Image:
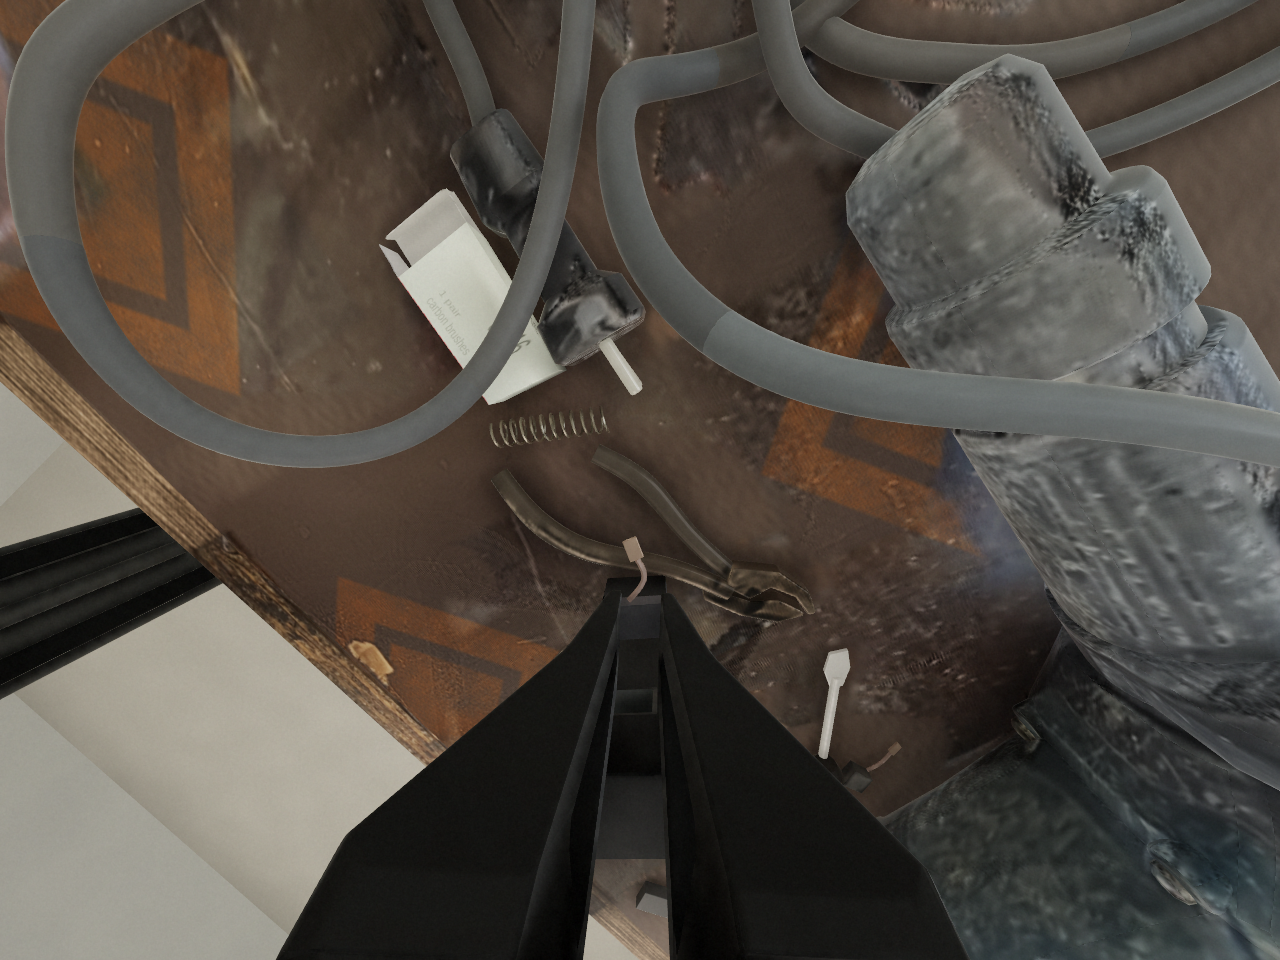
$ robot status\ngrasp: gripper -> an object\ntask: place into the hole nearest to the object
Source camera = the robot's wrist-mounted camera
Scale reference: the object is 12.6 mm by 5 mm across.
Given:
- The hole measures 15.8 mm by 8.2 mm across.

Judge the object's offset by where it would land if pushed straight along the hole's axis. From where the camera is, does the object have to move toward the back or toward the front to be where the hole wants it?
front
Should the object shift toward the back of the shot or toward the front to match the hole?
Toward the front
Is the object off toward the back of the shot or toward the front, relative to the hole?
Toward the back
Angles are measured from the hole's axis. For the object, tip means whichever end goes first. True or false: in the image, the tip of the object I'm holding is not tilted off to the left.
False
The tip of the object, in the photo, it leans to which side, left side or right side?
left
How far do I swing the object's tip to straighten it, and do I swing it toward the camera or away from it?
6°, away from the camera
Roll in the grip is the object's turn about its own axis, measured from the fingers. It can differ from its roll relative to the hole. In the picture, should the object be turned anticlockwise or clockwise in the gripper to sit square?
clockwise
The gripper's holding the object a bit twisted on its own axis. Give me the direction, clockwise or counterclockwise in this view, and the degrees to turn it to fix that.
Clockwise, 10°
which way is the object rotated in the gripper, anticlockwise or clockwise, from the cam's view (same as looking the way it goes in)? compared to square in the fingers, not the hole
anticlockwise
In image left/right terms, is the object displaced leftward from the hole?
No
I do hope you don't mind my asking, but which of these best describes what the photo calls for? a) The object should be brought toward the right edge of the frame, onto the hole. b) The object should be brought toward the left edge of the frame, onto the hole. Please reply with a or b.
b
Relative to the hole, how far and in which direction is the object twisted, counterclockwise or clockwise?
It's twisted 12° counterclockwise.
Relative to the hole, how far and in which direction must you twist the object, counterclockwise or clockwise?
Twist it 12° clockwise.
